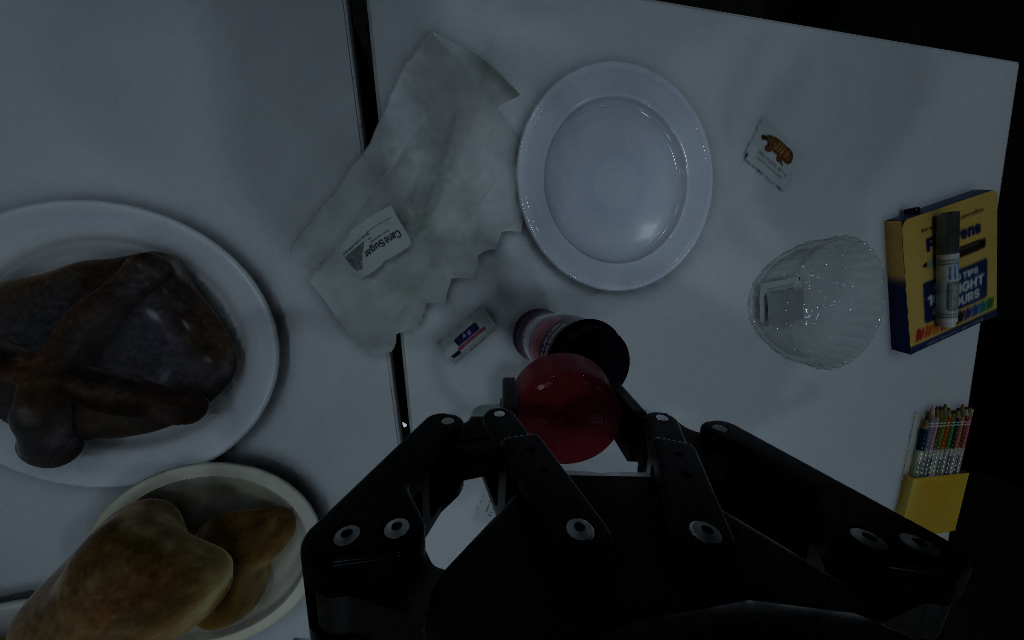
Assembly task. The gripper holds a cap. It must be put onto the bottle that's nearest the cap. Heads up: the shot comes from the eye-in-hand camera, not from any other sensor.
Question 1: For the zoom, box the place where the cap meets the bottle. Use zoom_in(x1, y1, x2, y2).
zoom_in(430, 260, 710, 540)
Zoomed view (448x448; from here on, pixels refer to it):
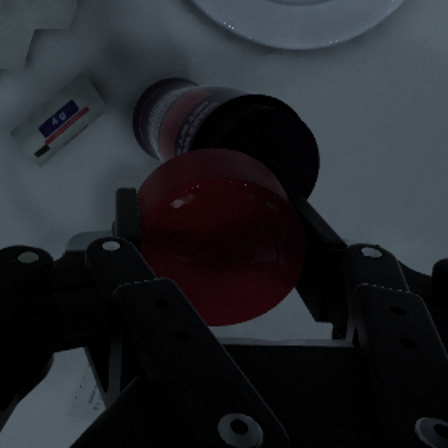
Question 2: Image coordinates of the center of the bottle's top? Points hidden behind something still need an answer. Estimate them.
(266, 167)
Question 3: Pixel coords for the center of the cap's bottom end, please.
(209, 218)
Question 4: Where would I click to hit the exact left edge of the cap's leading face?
(131, 215)
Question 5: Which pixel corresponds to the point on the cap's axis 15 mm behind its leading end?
(216, 247)
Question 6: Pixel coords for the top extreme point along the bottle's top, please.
(268, 108)
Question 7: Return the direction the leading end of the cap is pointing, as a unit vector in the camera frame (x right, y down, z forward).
[0.00, -0.32, 0.95]
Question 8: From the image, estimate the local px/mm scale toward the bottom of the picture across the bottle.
2.8
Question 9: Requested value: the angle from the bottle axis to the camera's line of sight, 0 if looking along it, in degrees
32
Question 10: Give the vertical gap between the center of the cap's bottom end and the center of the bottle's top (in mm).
13
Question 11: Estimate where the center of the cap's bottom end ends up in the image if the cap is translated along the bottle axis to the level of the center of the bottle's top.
(194, 205)
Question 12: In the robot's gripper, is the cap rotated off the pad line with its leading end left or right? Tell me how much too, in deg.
1° right
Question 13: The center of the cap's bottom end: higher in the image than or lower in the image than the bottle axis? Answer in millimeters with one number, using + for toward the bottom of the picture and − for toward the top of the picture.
11
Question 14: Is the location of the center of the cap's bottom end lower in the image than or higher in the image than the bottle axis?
lower
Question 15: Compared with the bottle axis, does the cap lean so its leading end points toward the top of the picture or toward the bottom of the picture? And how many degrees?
12° up
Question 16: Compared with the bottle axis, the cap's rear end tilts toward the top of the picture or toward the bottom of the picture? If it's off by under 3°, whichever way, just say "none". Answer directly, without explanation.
down
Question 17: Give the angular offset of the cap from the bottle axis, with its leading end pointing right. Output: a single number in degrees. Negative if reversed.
13
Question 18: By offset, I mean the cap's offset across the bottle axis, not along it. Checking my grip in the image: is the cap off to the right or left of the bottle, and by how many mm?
Left, 27 mm
